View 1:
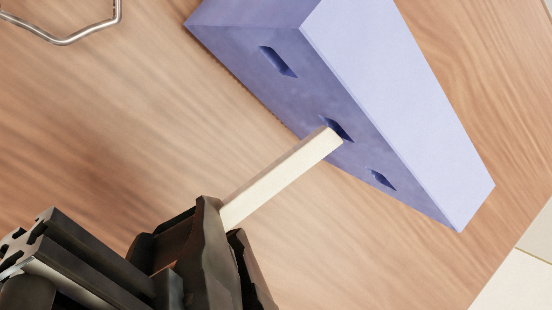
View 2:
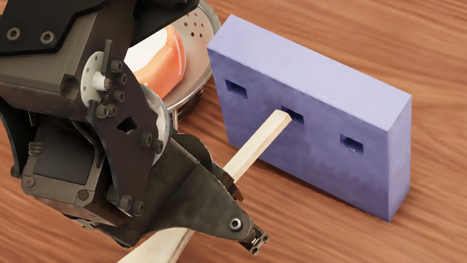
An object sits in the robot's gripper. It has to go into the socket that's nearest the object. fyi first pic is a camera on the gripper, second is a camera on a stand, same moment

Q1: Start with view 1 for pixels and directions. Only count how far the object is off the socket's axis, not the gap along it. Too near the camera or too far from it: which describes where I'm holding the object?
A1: Too near the camera.
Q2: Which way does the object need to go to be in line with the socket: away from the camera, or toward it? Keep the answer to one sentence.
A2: It needs to go away from the camera.
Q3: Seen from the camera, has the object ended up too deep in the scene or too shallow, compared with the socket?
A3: Too shallow
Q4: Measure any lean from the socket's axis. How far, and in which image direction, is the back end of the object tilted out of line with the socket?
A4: 13° to the left
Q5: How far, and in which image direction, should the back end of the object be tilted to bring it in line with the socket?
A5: 13° to the right
